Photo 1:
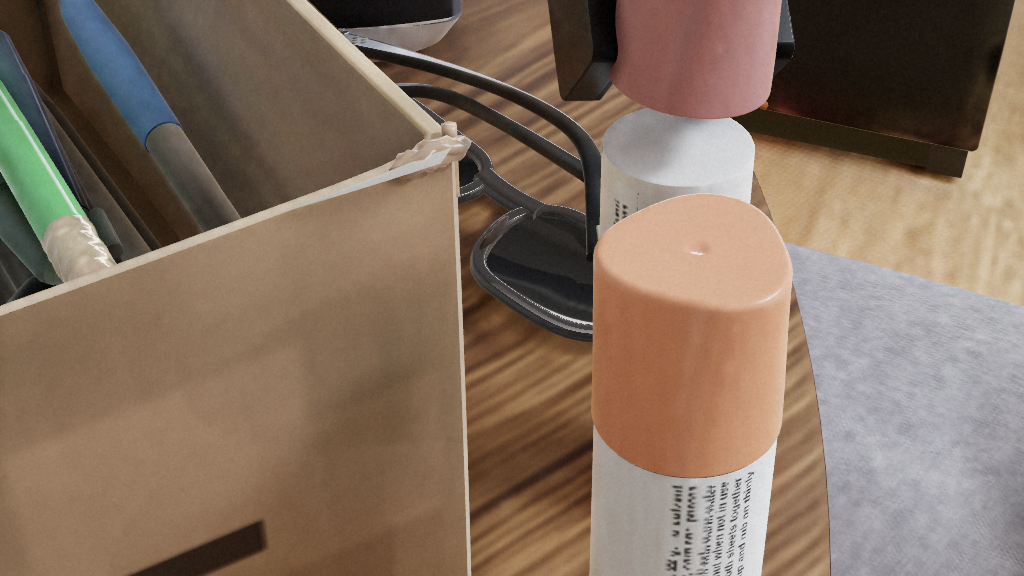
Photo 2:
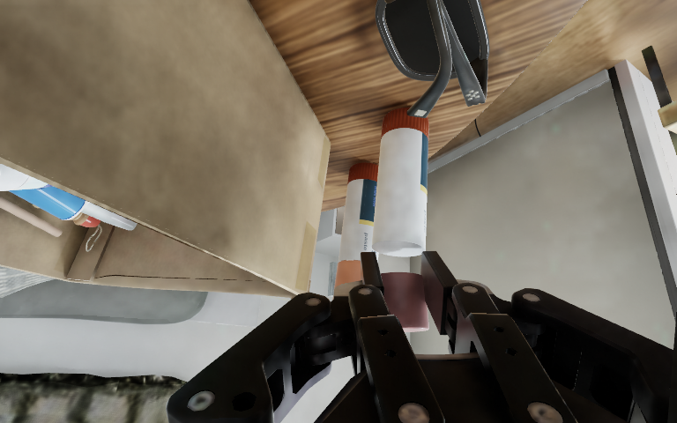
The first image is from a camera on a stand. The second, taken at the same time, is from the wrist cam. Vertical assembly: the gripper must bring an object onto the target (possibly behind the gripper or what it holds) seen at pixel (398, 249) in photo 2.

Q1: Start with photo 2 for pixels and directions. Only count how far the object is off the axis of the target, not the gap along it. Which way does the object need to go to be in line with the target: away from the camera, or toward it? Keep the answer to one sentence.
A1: It needs to go toward the camera.

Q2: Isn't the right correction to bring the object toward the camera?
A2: Yes

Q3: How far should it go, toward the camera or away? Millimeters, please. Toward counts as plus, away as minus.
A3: +2.6 mm

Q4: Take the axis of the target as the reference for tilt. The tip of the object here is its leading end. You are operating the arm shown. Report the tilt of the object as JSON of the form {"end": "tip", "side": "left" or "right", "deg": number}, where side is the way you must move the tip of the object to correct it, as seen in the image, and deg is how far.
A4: {"end": "tip", "side": "right", "deg": 6}

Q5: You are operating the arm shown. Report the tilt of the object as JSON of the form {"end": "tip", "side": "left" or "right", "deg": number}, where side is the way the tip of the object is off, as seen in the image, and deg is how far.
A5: {"end": "tip", "side": "left", "deg": 6}

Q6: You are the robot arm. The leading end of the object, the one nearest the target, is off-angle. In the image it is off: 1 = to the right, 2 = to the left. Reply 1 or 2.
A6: 2
